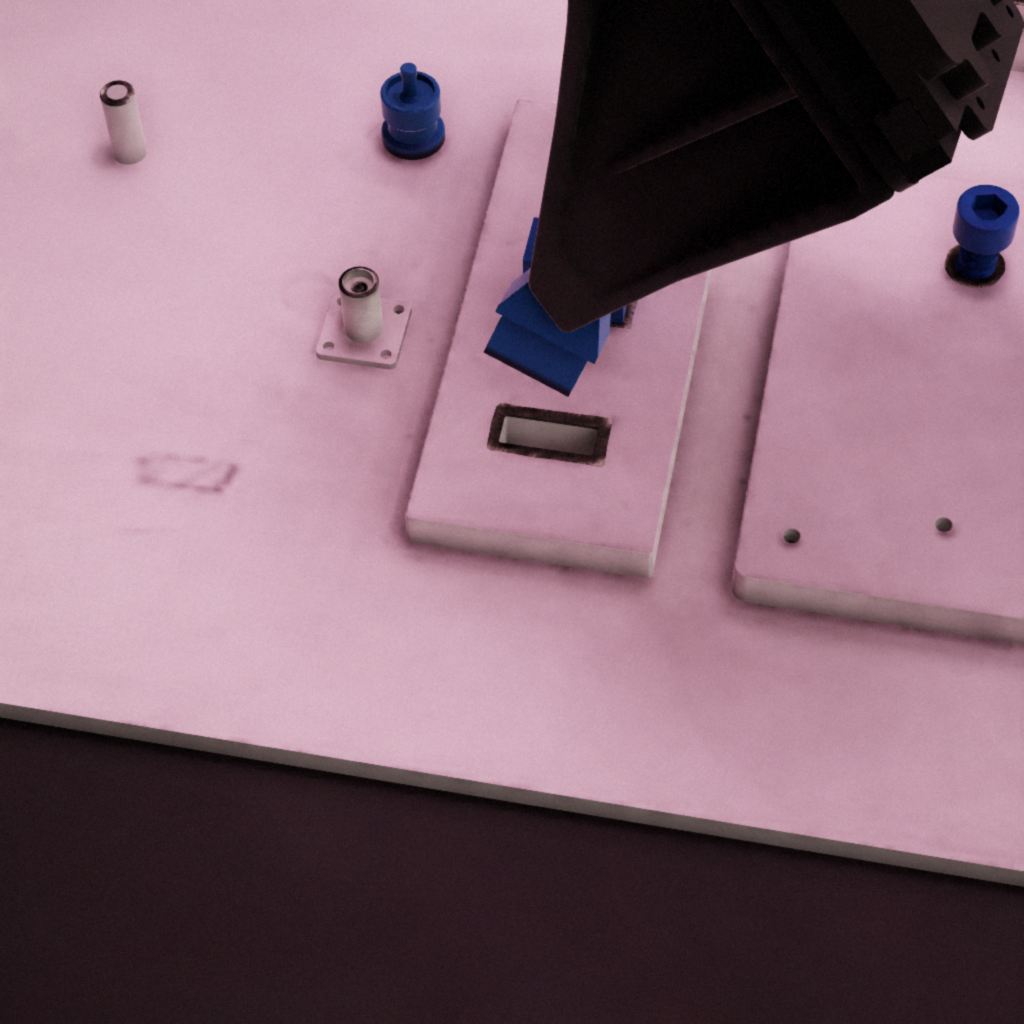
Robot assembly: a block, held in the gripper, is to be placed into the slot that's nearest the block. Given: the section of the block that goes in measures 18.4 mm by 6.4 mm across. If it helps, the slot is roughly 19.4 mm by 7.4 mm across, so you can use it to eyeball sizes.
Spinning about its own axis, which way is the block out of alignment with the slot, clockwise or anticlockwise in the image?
It's out clockwise.

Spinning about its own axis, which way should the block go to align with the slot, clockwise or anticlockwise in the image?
It should go anticlockwise.

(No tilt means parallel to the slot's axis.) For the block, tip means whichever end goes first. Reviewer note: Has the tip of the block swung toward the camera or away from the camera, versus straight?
The tip has swung 14° toward the camera.

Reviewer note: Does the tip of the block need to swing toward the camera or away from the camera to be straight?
The tip needs to swing 14° away from the camera.

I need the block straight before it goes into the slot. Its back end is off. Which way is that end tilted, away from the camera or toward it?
Away from the camera.

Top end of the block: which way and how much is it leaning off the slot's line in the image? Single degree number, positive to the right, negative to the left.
23°

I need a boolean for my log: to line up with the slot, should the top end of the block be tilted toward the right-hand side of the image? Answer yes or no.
no

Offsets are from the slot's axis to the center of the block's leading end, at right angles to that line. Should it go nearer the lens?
No

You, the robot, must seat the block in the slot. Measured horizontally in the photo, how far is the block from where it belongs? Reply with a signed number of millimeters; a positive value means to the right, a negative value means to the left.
-3.3 mm
